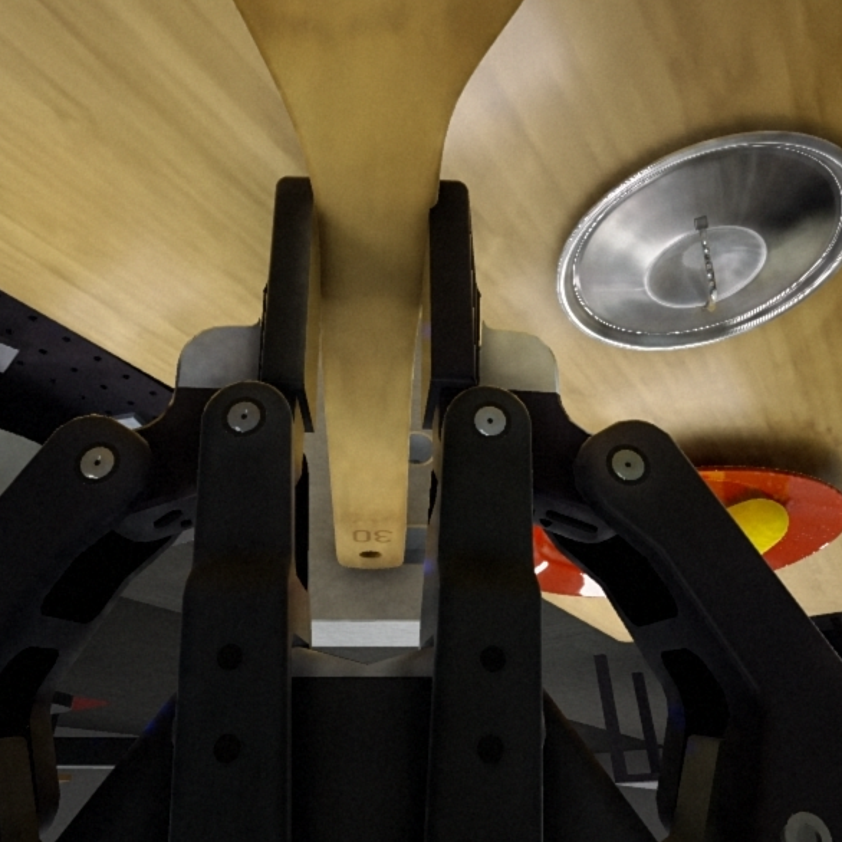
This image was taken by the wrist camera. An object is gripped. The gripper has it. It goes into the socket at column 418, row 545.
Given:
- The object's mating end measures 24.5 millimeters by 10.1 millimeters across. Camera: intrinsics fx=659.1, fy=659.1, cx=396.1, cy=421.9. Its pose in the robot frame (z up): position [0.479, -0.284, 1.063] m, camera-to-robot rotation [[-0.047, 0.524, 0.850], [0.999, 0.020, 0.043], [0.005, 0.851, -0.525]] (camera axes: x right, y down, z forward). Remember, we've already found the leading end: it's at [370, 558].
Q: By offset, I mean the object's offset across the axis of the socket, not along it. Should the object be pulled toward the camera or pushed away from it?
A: pushed
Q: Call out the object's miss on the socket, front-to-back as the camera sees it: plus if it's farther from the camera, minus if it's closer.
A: -6.7 mm
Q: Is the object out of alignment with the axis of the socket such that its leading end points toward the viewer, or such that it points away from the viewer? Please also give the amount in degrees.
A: 1° toward
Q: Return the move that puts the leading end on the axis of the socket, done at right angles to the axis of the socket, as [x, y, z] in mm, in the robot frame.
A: [-0.4, 18.4, -5.5]
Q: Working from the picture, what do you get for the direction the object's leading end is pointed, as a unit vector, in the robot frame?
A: [1.00, 0.02, 0.01]
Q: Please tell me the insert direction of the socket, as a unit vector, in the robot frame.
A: [1.00, 0.02, 0.00]
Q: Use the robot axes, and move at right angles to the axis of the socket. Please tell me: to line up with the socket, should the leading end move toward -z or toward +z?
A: -z
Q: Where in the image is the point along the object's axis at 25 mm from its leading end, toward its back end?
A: [370, 532]
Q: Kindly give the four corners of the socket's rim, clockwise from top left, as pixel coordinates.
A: [381, 527], [455, 528], [457, 564], [380, 563]
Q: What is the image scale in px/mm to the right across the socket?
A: 2.6
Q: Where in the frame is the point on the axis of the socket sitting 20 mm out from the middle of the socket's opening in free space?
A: [421, 525]
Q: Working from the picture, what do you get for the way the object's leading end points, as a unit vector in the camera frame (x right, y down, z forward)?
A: [-0.03, 0.54, 0.84]
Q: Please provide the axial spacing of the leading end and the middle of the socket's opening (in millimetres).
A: 0.7
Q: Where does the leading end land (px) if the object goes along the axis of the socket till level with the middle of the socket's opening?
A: [370, 559]
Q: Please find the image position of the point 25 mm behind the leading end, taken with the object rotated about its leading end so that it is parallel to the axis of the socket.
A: [370, 533]
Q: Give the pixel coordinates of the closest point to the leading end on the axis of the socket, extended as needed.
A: [418, 545]
